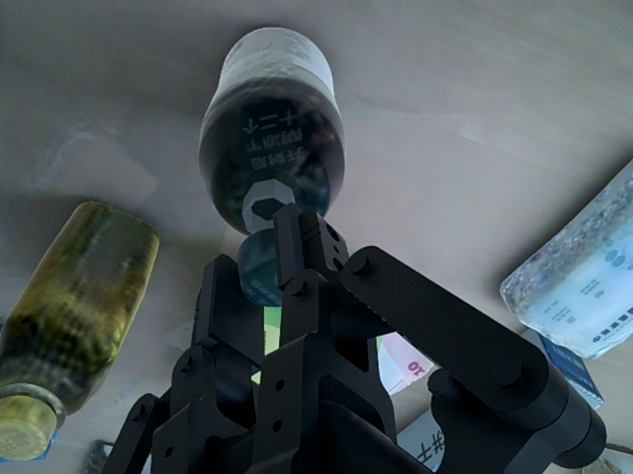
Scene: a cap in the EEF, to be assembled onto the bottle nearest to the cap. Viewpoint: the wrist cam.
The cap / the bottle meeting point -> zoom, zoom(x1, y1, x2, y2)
zoom(190, 170, 330, 310)
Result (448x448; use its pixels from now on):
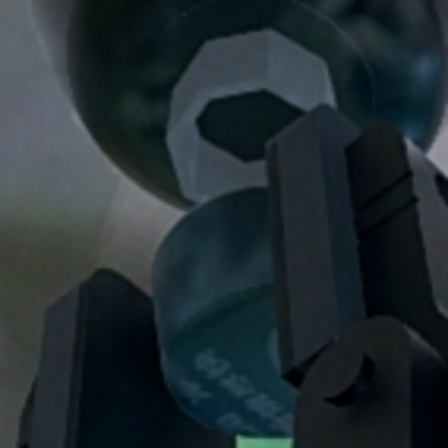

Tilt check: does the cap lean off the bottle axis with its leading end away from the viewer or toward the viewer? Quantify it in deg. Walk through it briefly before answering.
If it were straight, the cap would be seen about 34° from end-on
It's seen about 43° from end-on
Its rear end leans 43 - 34 = 9° away from the viewer, so its leading end points toward the viewer
Final answer: toward, 9°

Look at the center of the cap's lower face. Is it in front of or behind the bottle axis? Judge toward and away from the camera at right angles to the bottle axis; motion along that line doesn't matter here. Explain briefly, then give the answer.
Leading end at (266, 266), bottle at (253, 153)
Gap along the axis ≈ 18.5 mm
Pushed straight on, it lands at (270, 175)
Its miss has a component of 21.9 px away from the viewer
Scale that way ≈ 7.5 px/mm
Offset = 21.9 / 7.5 = 2.9 mm
Final answer: behind

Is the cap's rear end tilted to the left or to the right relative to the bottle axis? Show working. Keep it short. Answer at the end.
Leading end at (266, 266)
10 mm back along its center line: (277, 332)
If it were straight, that would be at (264, 321)
The difference has a component of 13.8 px to the right
At about 9.87 px/mm, that's 13.8 / 9.87 = 1.4 mm
Its rear end leans asin(1.4 / 10) = 8° that way, so its leading end points to the left
Final answer: right

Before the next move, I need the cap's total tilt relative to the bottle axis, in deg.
12°
